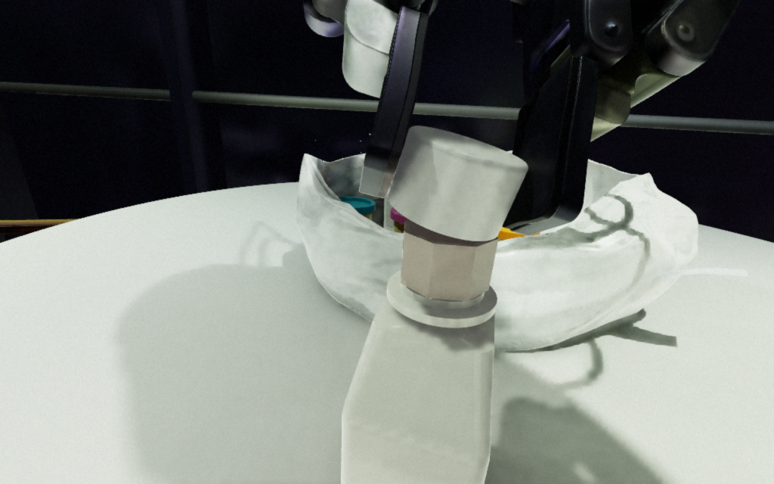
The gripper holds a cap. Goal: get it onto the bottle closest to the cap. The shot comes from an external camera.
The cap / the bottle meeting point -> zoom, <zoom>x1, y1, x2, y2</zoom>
<zoom>330, 100, 540, 310</zoom>
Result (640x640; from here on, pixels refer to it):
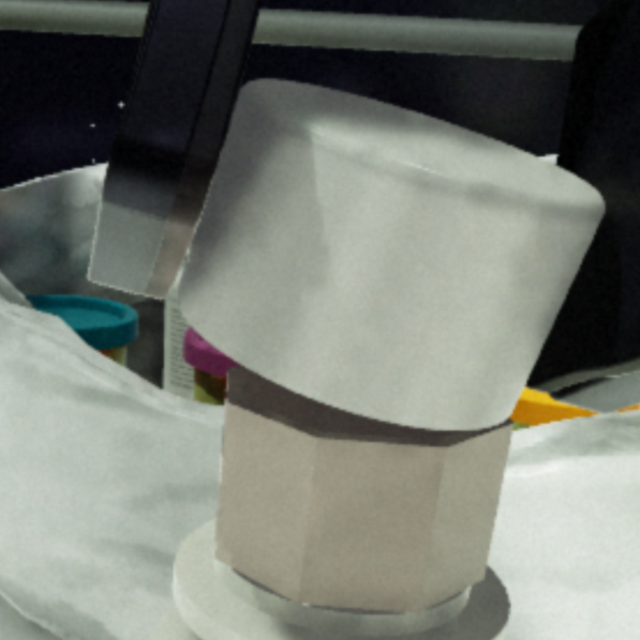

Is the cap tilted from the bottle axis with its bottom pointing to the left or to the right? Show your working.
Bottom at (344, 339)
10 mm back along its center line: (386, 230)
If it were straight, that would be at (358, 223)
The difference has a component of 28.4 px to the right
At about 12.35 px/mm, that's 28.4 / 12.35 = 2.3 mm
Its upper end leans asin(2.3 / 10) = 13° that way, so its bottom points to the left
Answer: Left

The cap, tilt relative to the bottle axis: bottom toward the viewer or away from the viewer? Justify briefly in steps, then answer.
If it were straight, the cap would be seen about 76° from end-on
It's seen about 71° from end-on
Its upper end leans 76 - 71 = 5° toward the viewer, so its bottom points away from the viewer
Answer: Away

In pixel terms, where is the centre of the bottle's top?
(362, 392)

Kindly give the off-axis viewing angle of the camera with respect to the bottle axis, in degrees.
73

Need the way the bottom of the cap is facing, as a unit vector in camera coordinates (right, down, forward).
[-0.26, 0.85, 0.45]

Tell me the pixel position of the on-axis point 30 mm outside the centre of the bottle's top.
(412, 13)

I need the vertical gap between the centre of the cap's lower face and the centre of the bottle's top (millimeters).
3.9

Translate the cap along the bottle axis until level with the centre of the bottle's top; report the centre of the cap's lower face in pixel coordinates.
(339, 382)
